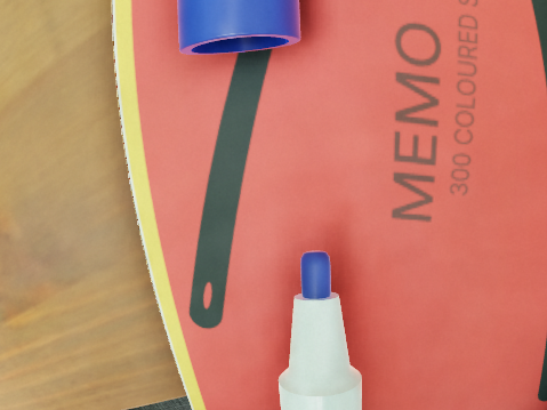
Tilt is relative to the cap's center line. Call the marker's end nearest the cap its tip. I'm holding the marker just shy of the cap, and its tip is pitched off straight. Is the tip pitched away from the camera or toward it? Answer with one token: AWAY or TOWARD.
AWAY
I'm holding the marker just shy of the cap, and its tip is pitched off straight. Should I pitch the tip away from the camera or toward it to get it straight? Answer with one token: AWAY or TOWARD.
TOWARD
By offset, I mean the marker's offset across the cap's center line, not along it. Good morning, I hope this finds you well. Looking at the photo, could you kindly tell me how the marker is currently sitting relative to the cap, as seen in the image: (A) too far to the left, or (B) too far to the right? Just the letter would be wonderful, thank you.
B
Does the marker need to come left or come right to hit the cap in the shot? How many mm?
Left, 8.0 mm
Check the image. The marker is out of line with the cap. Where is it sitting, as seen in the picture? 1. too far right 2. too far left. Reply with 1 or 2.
1
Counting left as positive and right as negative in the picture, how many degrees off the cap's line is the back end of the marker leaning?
2°
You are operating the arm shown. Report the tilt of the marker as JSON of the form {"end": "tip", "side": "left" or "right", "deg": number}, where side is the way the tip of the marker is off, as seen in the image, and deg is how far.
{"end": "tip", "side": "right", "deg": 2}
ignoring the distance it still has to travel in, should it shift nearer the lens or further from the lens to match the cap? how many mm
further from the lens, 5.1 mm
